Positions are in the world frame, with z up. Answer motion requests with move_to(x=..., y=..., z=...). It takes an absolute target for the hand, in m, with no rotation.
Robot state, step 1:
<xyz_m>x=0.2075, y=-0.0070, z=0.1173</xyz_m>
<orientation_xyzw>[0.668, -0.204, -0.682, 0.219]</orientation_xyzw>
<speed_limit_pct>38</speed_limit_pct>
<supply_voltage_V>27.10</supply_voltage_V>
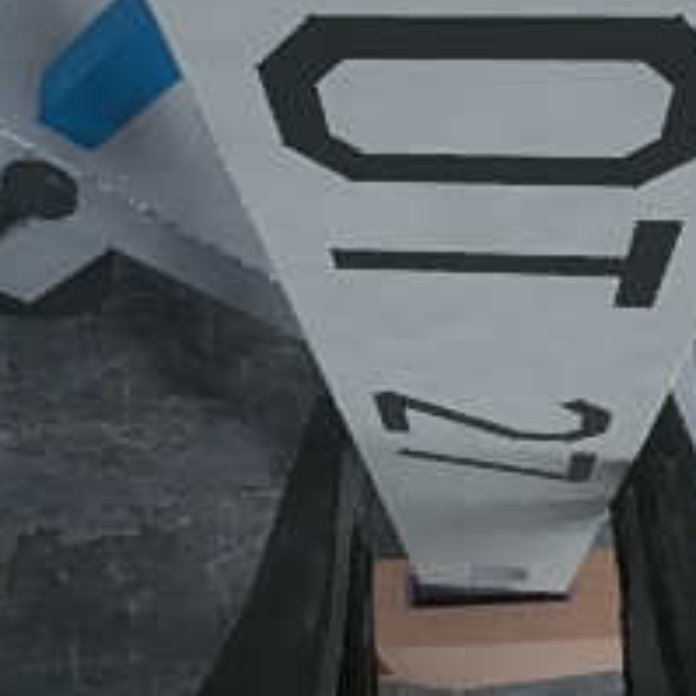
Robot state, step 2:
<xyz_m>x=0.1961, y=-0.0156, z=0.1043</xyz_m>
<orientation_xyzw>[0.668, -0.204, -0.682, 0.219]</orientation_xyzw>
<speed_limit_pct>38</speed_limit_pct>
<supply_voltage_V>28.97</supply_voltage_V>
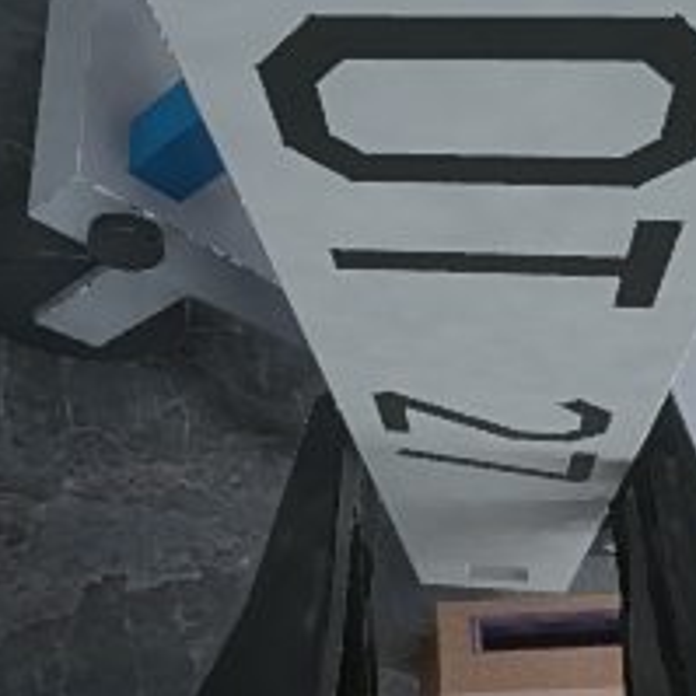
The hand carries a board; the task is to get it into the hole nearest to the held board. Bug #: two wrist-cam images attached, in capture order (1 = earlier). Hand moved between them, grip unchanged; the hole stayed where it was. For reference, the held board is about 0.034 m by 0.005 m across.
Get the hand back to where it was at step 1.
move_to(x=0.2075, y=-0.0070, z=0.1173)
